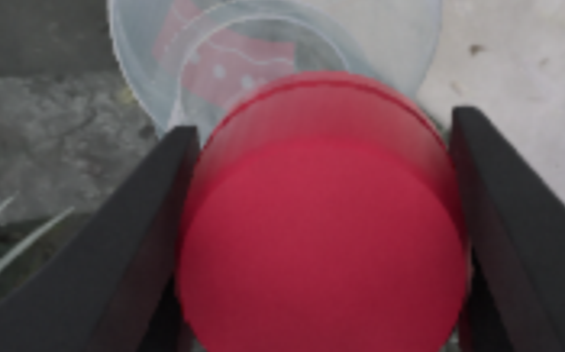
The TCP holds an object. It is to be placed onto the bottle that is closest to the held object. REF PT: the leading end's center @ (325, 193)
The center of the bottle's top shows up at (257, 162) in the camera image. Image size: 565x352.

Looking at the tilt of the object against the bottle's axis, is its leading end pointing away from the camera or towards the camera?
Away
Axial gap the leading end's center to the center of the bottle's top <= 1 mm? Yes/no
No
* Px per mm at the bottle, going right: 7.8
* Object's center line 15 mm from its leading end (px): (322, 264)
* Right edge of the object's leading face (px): (455, 200)
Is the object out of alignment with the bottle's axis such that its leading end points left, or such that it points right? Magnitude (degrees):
Right, 2 degrees
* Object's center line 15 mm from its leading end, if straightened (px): (326, 272)
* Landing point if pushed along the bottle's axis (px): (324, 163)
